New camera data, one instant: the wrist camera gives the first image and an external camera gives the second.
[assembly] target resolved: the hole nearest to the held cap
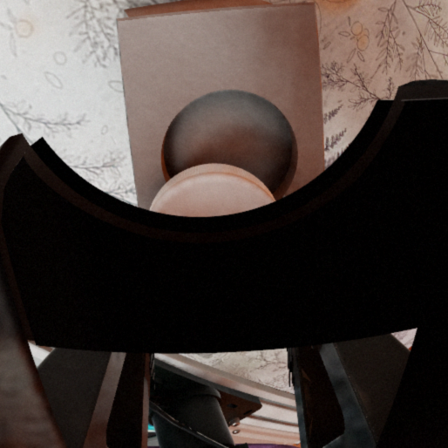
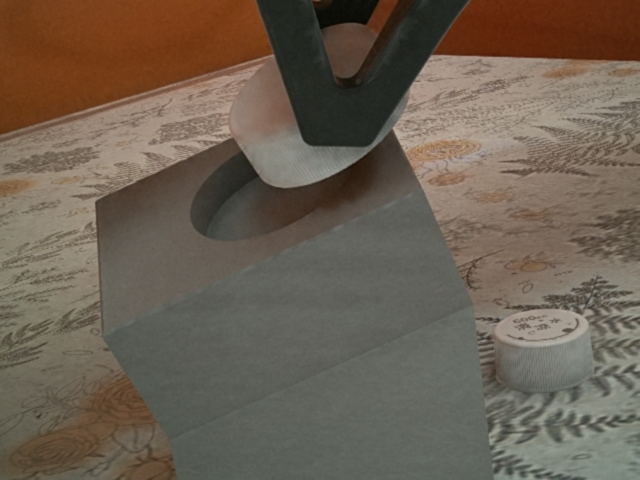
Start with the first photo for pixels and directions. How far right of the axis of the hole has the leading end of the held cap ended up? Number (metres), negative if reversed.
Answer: -0.008

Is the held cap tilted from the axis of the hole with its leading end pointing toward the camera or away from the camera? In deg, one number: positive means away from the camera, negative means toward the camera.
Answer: 8

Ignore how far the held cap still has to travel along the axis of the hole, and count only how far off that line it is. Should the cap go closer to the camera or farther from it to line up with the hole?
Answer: Closer

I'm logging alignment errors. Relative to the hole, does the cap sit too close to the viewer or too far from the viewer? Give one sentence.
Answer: It sits too far from the viewer.
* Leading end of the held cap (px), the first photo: [214, 229]
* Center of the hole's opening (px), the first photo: [230, 158]
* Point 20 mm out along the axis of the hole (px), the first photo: [235, 178]
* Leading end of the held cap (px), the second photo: [332, 125]
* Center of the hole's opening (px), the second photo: [271, 181]
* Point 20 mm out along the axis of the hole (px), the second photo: [236, 111]
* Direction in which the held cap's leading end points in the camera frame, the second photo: [0.51, 0.69, 0.51]
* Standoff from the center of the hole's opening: 0.010 m
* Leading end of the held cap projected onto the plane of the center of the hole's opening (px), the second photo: [349, 161]
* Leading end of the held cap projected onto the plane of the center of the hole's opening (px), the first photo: [213, 216]
